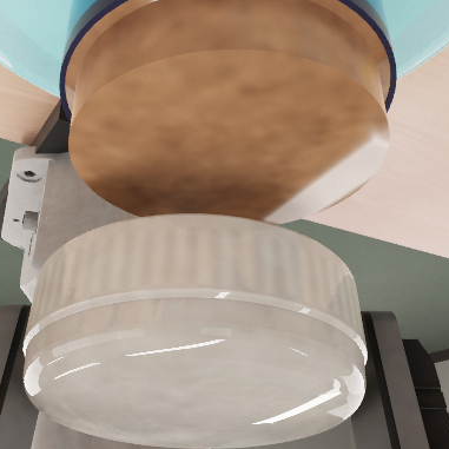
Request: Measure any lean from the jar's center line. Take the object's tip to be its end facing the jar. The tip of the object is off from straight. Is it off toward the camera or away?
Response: away
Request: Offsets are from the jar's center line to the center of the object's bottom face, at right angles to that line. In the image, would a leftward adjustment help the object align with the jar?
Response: No
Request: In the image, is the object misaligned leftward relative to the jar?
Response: Yes
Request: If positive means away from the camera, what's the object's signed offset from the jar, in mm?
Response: +26 mm
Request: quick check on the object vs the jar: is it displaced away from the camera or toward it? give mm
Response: away from the camera, 26 mm
